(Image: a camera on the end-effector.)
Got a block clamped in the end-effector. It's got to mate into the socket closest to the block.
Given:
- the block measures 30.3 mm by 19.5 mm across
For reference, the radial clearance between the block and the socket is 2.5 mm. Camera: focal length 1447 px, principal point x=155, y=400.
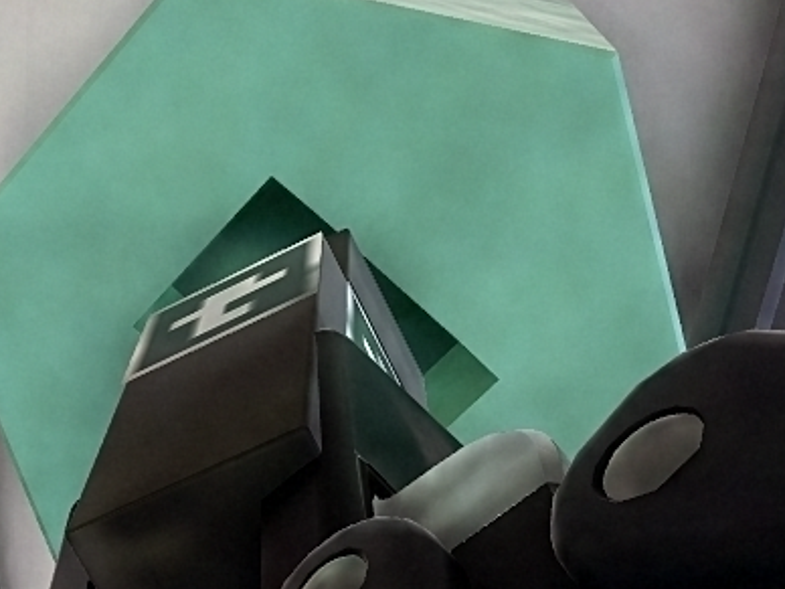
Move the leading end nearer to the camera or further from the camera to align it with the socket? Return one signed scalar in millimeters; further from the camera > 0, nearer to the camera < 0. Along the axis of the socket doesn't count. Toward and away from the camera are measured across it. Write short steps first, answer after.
Leading end at x=308, y=340, socket at x=314, y=352
Gap along the axis ≈ 2.9 mm
Pushed straight in, it lands at x=309, y=331
Its miss has a component of 20.8 px nearer to the camera
Scale that way ≈ 8.13 px/mm
Offset = 20.8 / 8.13 = 2.6 mm
Final answer: 2.6
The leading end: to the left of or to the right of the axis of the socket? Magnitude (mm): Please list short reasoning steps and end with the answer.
Leading end at x=308, y=340, socket at x=314, y=352
Gap along the axis ≈ 2.9 mm
Pushed straight in, it lands at x=309, y=331
Its miss has a component of 6.7 px to the left
Scale that way ≈ 8.74 px/mm
Offset = 6.7 / 8.74 = 0.8 mm
Final answer: 0.8 mm left
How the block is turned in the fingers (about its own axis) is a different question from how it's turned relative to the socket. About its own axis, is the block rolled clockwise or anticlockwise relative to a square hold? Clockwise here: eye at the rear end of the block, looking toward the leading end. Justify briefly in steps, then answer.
Across its leading end, its midline runs from x=231, y=375 to x=387, y=304
Square in the fingers, that would run from x=243, y=392 to x=375, y=286
So it's rolled about 14° clockwise
Final answer: Clockwise
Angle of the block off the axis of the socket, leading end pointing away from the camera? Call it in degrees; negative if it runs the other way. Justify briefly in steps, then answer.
Leading end at x=308, y=340
30 mm back along its center line: x=298, y=447
If it were straight, that would be at x=298, y=454
The difference has a component of 7.6 px nearer to the camera
At about 9.64 px/mm, that's 7.6 / 9.64 = 0.8 mm
Its rear end leans asin(0.8 / 30) = 2° that way, so its leading end points further from the camera
Final answer: 2
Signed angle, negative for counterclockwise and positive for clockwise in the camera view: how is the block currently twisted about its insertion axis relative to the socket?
21°
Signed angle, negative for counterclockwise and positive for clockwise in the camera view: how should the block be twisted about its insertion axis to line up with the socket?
-21°
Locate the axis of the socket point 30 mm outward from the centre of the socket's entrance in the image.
x=306, y=466
